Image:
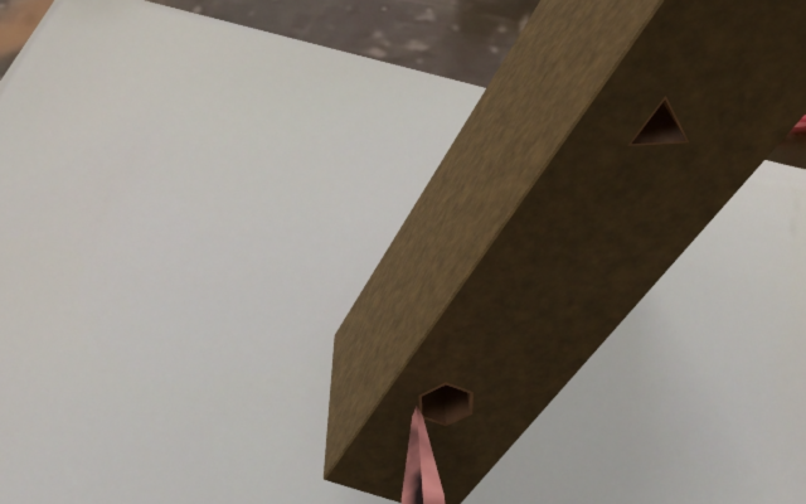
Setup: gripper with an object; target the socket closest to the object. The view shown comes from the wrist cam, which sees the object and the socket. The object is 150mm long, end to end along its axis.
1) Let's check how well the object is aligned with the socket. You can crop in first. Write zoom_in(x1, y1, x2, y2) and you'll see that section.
zoom_in(320, 274, 550, 504)
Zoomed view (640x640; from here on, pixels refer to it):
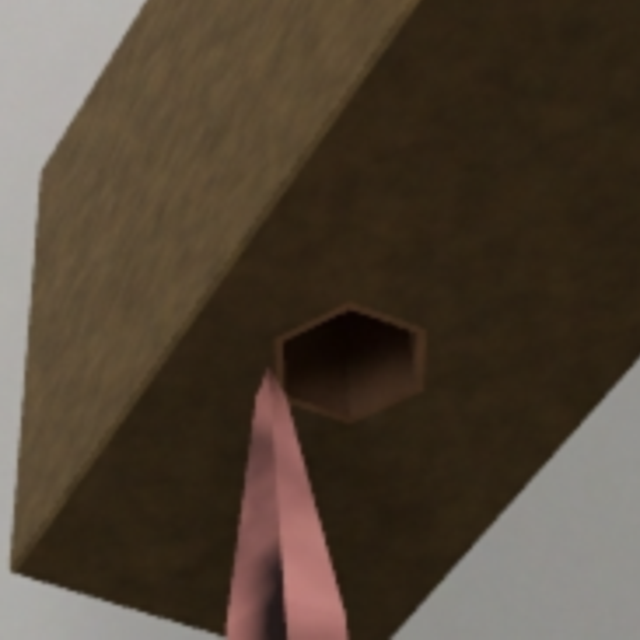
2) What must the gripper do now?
Move the object 5 mm to the right and 2 mm away from the viewer. Then slide it straight in.
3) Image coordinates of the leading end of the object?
(268, 365)
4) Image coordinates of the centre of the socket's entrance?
(350, 364)
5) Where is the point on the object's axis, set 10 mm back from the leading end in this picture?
(277, 495)
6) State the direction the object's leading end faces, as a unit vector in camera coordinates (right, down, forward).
[-0.04, -0.58, 0.82]
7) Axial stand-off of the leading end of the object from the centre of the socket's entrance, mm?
2 mm
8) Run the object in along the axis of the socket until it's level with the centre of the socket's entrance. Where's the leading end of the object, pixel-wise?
(267, 343)
